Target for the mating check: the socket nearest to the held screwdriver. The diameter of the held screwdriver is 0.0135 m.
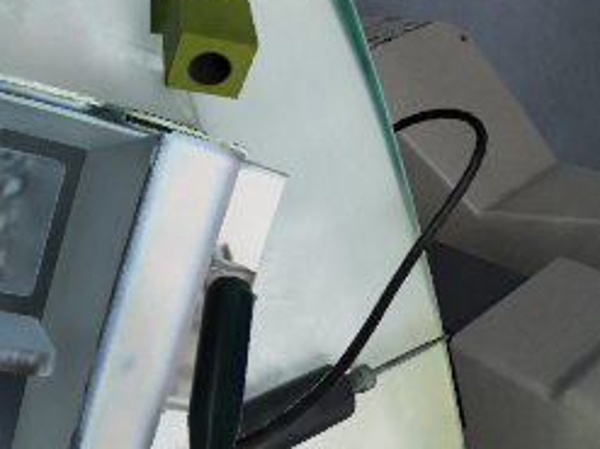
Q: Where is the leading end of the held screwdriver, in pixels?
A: (230, 281)

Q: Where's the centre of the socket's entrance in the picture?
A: (209, 69)

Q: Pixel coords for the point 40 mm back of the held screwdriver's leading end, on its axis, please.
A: (213, 422)

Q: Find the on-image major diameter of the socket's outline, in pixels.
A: 41 px

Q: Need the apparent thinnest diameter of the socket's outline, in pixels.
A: 31 px

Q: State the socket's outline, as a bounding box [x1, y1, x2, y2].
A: [189, 53, 230, 84]

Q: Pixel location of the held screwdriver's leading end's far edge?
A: (232, 290)

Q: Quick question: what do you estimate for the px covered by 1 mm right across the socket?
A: 2.9

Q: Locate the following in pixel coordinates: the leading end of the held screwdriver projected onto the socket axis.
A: (231, 274)

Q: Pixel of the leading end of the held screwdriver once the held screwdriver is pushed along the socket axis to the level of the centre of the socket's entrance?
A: (209, 75)

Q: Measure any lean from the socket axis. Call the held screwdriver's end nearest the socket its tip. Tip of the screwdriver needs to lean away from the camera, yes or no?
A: Yes

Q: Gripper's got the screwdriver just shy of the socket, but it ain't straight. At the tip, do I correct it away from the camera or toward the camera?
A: Away

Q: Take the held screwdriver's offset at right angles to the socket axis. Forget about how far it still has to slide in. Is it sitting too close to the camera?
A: No

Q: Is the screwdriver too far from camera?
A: Yes

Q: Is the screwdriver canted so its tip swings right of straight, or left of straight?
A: Right

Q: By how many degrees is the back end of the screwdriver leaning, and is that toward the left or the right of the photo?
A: 11°, toward the left.
